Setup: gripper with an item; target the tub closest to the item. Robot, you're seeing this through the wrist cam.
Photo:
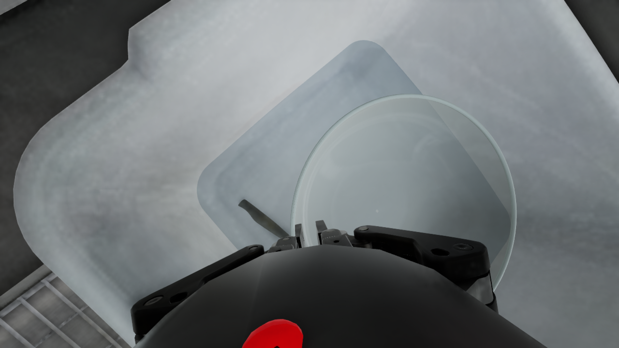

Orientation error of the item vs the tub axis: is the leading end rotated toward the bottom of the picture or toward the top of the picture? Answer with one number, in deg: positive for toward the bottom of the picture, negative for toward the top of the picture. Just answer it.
-1
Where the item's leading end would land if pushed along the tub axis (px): x=370, y=205
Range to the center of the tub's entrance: 23.6 cm
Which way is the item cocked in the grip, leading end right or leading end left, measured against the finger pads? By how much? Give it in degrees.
Left, 9°
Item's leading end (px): x=372, y=205
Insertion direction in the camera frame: [-0.18, 0.01, 0.98]
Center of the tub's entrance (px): x=383, y=212
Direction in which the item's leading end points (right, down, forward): [-0.19, -0.01, 0.98]
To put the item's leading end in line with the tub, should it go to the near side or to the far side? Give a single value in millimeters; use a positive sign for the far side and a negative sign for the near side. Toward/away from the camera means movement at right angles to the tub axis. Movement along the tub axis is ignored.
16.2
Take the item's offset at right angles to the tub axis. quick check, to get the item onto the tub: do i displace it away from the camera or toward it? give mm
away from the camera, 16.2 mm
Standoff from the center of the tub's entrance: 3.3 mm
